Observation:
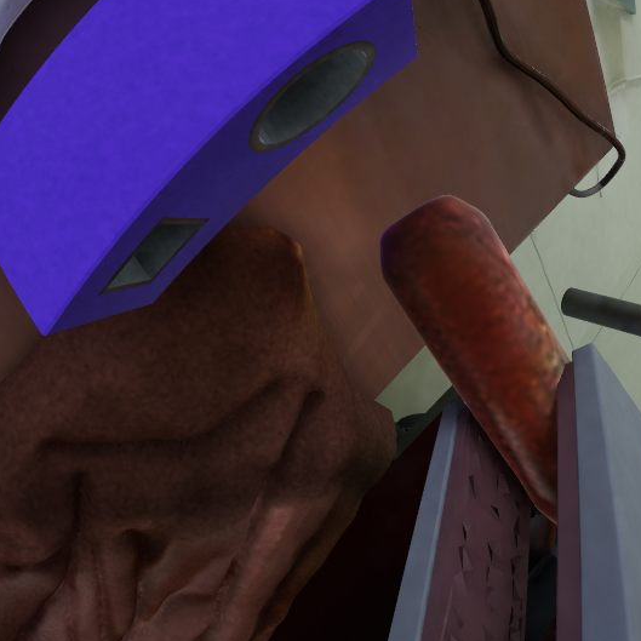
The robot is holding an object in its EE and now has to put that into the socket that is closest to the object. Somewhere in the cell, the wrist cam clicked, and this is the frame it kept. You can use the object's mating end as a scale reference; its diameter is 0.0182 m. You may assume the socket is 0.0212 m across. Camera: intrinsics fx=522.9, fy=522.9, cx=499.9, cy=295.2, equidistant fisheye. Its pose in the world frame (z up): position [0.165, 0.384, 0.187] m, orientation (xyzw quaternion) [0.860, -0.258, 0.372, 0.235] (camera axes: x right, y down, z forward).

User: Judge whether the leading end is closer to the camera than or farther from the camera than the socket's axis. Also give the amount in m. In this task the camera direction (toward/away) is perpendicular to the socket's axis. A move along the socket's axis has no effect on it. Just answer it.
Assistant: 0.0016 m closer

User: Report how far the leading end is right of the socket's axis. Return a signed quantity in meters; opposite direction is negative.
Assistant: +0.0004

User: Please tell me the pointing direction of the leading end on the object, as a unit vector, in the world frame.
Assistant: [0.15, 0.87, -0.47]

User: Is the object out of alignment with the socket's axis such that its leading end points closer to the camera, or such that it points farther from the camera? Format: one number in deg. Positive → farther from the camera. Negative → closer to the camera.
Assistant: +1

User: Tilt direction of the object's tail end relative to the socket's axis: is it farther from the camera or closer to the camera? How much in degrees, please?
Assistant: 1 degree closer

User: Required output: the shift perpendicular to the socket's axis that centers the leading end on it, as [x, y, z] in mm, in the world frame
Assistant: [0.4, -0.8, -1.3]

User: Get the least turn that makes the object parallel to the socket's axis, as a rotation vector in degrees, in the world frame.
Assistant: [-4, 5, 7]

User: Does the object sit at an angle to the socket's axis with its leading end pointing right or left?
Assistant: Right

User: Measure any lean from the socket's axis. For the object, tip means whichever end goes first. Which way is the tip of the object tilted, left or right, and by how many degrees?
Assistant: Right, 9 degrees
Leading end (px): (413, 212)
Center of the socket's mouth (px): (313, 98)
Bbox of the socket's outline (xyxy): [258, 50, 367, 144]
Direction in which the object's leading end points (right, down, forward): [-0.50, -0.85, -0.16]
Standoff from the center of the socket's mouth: 0.0245 m
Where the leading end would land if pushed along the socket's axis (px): (313, 94)
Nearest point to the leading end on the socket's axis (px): (411, 214)
